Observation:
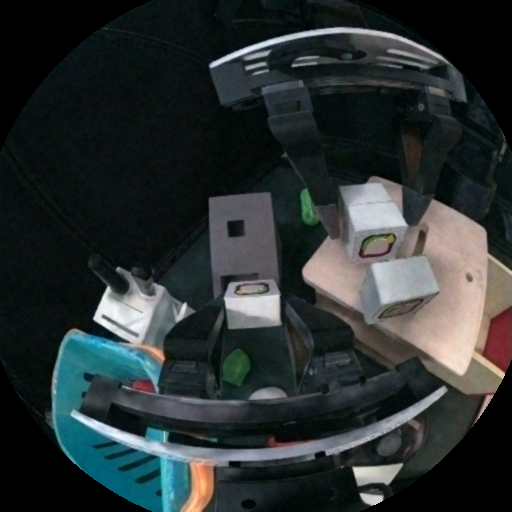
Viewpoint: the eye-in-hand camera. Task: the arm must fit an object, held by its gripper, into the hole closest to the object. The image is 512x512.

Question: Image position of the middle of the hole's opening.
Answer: (240, 286)

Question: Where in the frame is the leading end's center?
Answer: (252, 293)

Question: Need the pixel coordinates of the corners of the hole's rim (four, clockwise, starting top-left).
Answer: (220, 275), (258, 273), (260, 297), (222, 300)

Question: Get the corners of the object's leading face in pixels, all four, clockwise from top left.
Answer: (229, 282), (273, 279), (274, 304), (232, 307)

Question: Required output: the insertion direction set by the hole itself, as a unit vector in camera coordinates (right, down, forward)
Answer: [-0.01, 0.08, 1.00]

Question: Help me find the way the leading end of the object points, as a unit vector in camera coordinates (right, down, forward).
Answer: [-0.03, -0.15, 0.99]

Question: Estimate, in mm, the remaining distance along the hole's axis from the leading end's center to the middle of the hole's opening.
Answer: Hard to tell when looking along the axis: probably 31 to 52 mm. A look from the side would help.

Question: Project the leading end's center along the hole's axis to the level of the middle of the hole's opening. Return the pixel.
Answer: (253, 289)

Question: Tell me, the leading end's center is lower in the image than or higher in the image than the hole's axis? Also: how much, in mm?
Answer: Lower, 2.7 mm

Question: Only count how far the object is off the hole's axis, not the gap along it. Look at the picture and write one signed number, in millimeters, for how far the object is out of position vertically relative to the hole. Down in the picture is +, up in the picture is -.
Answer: +2.7 mm

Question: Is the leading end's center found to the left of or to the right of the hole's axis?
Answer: Right

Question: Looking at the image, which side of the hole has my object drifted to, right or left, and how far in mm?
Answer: Right, 13.0 mm

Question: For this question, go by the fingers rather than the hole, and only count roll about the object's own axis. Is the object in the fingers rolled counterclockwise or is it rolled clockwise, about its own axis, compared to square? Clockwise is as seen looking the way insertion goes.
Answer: Counterclockwise

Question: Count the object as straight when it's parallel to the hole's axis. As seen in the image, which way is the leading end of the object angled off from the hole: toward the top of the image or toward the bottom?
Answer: top
